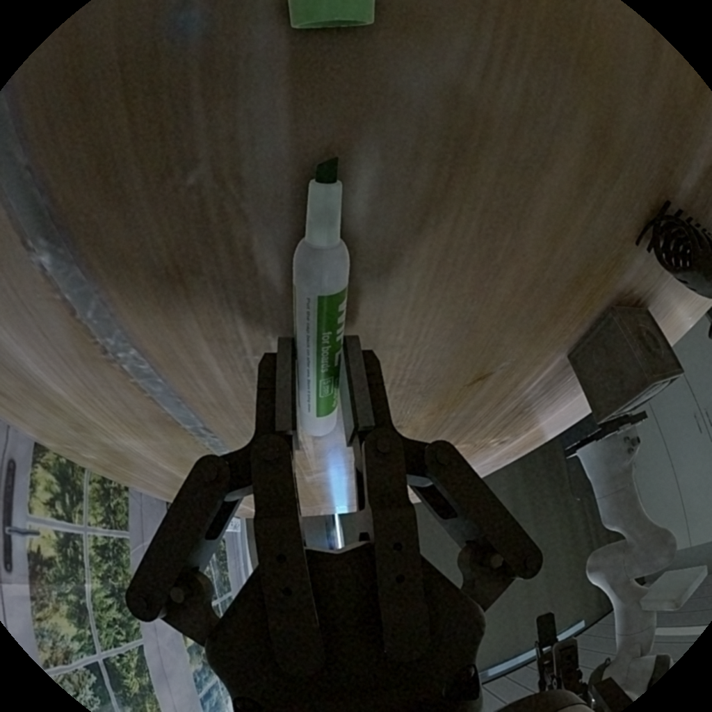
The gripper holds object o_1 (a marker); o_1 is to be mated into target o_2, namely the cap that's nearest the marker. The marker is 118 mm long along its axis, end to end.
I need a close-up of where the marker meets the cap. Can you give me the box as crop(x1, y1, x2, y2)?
crop(210, 0, 510, 300)
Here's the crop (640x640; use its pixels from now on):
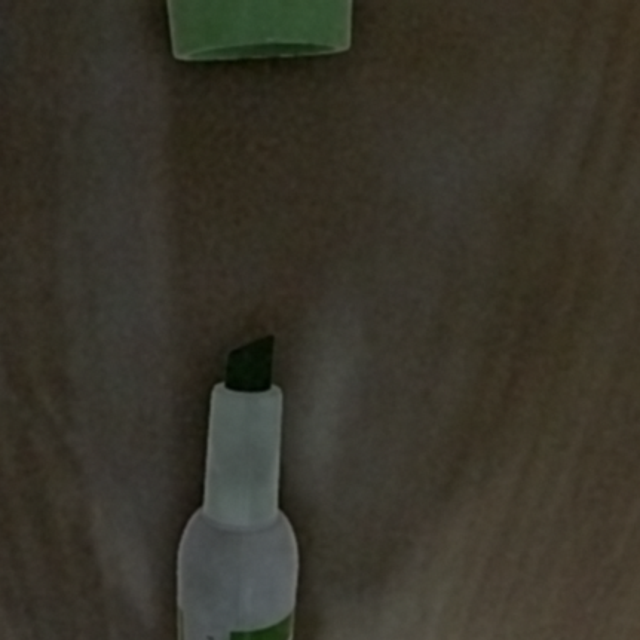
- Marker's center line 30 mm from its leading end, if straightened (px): [274, 540]
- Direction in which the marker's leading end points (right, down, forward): [0.10, -0.67, -0.74]
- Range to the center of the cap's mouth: 7.1 cm
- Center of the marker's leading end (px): [259, 333]
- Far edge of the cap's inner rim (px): [261, 56]
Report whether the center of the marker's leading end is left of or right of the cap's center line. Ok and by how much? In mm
Left, 1.7 mm
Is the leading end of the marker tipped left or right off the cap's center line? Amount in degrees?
Right, 8°
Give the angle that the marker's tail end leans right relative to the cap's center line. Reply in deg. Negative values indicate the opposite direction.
-8
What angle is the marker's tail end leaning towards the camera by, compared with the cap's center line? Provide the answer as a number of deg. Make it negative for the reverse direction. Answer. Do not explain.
8
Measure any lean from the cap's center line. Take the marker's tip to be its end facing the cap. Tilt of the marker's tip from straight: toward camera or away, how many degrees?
Away, 8°
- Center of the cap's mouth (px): [261, 50]
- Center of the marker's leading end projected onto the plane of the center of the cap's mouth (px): [242, 53]
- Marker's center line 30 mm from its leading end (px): [244, 557]
